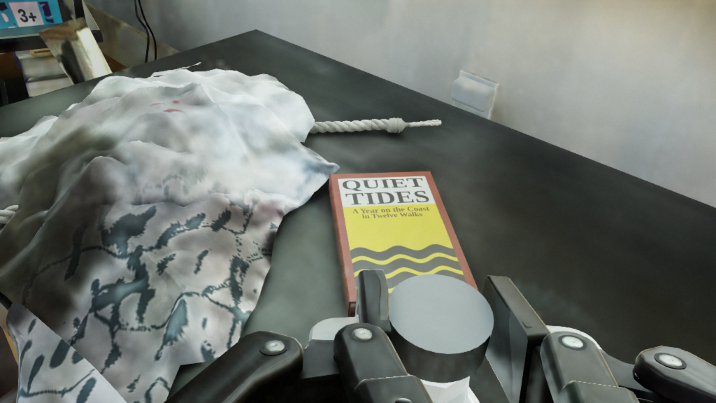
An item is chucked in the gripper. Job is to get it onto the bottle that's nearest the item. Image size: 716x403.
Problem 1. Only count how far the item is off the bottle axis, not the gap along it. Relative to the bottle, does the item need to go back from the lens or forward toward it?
Back from the lens, 3.6 mm.
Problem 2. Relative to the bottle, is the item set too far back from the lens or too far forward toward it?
Too far forward toward the lens, 3.6 mm.
